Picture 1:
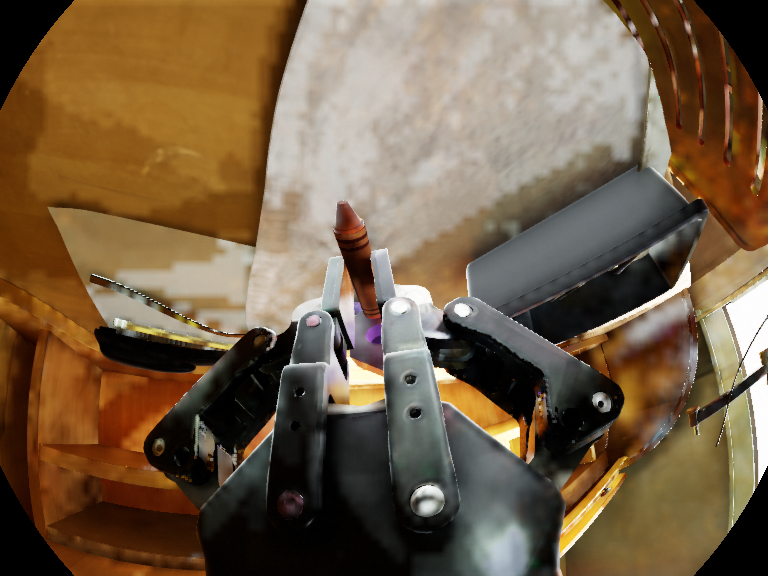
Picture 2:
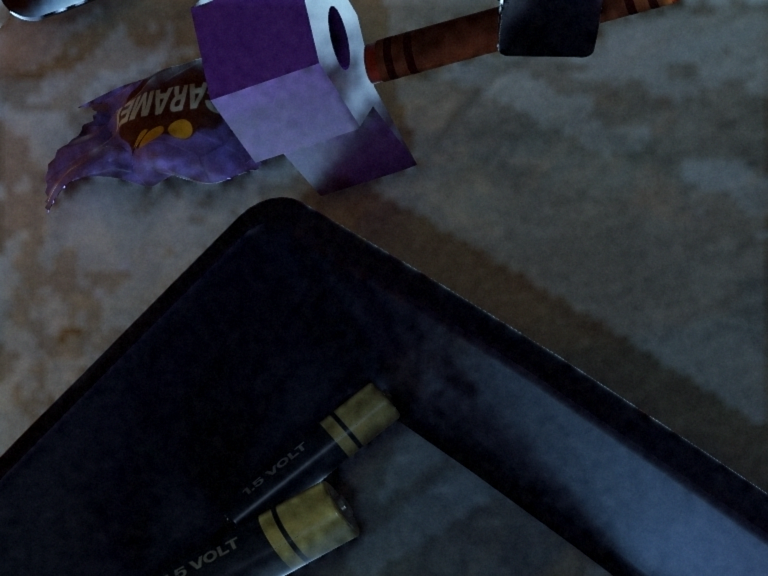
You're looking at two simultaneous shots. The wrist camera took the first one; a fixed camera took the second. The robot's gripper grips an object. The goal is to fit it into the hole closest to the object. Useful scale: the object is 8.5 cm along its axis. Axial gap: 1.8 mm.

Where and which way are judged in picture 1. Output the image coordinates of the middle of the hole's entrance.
[381, 333]

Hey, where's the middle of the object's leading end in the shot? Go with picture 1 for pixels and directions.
[374, 313]

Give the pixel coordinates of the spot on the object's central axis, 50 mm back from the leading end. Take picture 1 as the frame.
[359, 261]

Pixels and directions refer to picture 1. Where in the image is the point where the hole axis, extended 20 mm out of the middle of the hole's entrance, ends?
[377, 321]

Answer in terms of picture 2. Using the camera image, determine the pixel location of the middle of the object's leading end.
[367, 64]

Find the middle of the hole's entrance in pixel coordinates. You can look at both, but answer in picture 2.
[339, 37]

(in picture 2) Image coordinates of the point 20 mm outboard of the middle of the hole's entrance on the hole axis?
[419, 9]

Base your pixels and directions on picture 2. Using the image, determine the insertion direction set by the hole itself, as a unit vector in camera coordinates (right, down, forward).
[-0.92, 0.27, 0.29]

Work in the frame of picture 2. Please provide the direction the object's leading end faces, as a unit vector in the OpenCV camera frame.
[-0.95, 0.23, 0.23]

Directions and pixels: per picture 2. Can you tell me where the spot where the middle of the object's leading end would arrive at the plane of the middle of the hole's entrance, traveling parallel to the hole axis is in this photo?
[360, 67]

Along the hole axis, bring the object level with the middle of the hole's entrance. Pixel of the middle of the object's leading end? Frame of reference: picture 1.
[375, 314]

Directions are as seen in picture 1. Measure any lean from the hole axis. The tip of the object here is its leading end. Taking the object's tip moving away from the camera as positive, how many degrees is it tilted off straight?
-5°

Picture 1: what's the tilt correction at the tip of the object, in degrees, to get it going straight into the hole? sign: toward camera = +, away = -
-5°

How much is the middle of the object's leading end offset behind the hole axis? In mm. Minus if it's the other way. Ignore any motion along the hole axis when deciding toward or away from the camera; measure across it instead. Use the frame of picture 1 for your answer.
12.3
